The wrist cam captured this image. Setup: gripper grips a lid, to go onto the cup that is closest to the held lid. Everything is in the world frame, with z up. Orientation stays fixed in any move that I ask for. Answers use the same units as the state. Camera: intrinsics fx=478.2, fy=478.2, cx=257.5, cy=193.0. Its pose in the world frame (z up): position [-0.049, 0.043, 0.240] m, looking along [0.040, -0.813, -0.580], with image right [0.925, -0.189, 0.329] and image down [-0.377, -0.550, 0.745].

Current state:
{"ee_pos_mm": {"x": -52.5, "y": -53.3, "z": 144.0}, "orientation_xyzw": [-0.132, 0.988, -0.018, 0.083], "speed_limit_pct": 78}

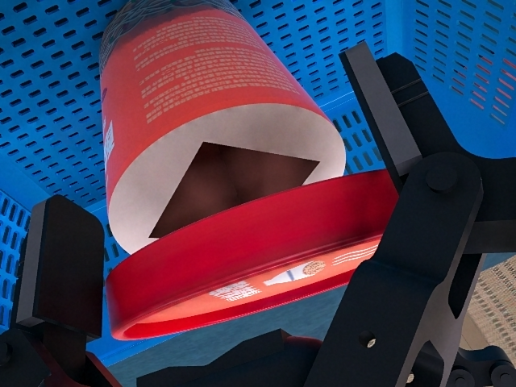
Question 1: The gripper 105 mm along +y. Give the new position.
{"x": -52.5, "y": 51.7, "z": 144.0}

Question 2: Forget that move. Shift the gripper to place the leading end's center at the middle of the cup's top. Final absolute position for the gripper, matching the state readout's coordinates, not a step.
{"x": -62.2, "y": -84.0, "z": 97.9}
